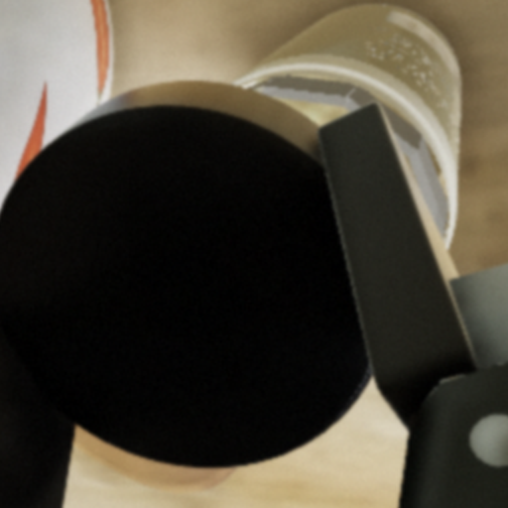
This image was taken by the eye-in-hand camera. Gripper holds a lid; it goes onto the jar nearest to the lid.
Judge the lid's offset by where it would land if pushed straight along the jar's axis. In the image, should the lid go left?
No

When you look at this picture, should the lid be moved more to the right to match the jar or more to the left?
right

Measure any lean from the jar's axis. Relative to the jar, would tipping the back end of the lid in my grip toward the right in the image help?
No
